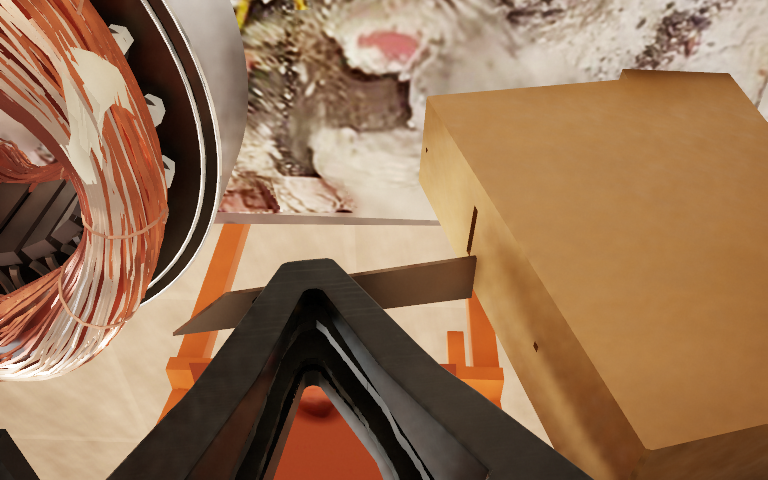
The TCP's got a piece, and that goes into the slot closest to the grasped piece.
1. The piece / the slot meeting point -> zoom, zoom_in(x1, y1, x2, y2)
zoom_in(320, 110, 560, 350)
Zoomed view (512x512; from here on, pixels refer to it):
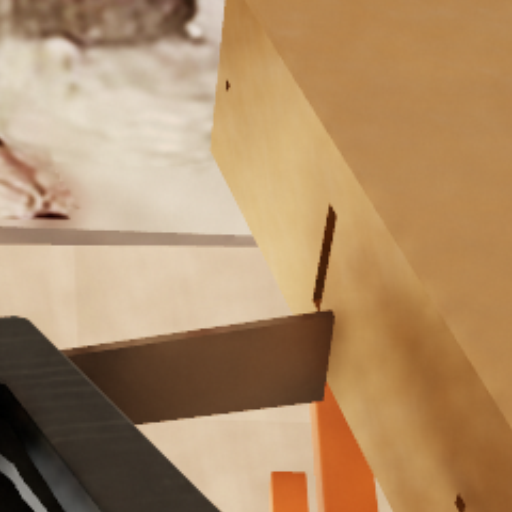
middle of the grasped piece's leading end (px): (327, 356)
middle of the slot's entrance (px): (324, 259)
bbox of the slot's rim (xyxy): [312, 202, 337, 313]
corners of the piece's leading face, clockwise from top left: (332, 309), (335, 315), (323, 401), (320, 394)
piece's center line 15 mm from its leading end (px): (188, 377)
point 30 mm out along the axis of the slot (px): (35, 298)

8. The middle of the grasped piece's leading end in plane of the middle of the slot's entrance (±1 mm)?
yes
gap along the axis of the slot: 0.2 mm
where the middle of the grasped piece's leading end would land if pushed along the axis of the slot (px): (329, 356)

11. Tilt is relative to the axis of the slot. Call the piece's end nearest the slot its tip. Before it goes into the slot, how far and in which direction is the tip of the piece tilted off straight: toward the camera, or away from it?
1.7° toward the camera

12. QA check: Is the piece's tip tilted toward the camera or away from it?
The tip is tilted 1.7° toward the camera.

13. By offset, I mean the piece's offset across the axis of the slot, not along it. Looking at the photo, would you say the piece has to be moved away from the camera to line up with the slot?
No
